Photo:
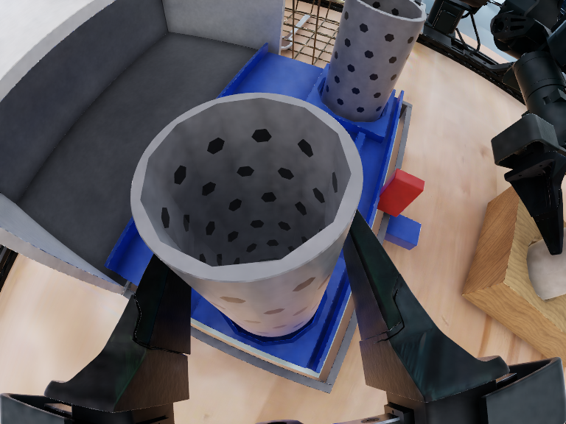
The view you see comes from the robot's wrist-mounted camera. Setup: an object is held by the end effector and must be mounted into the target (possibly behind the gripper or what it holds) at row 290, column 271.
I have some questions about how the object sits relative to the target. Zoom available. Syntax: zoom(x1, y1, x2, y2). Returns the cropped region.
zoom(110, 84, 450, 424)
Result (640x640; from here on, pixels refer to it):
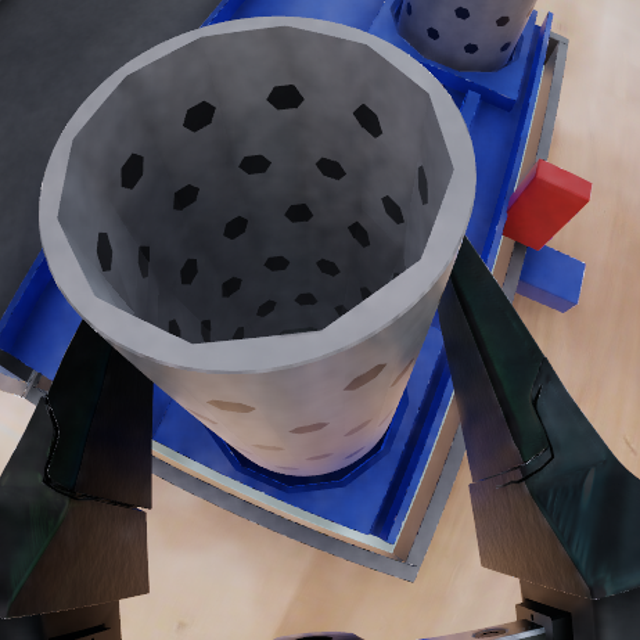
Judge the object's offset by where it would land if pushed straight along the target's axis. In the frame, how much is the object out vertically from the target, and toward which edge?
0.8 mm, toward the top edge
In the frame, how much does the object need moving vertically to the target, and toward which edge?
0.8 mm, toward the bottom edge
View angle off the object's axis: 16 degrees
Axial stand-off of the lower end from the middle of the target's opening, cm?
Unclear when looking along the axis: probably 0.00 to 1.50 cm. A side view would help.
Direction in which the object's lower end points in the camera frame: [0.03, 0.51, 0.86]
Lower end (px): [303, 382]
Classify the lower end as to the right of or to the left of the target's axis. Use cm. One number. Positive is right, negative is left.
-0.04
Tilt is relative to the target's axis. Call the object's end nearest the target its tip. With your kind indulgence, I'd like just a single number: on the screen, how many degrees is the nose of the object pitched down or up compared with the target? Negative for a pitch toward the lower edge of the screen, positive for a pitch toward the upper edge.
-6°
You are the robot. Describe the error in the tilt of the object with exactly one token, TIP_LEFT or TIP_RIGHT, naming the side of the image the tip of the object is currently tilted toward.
TIP_RIGHT
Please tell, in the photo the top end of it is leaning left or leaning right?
left
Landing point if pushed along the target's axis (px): [303, 385]
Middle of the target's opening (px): [304, 388]
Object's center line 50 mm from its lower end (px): [288, 321]
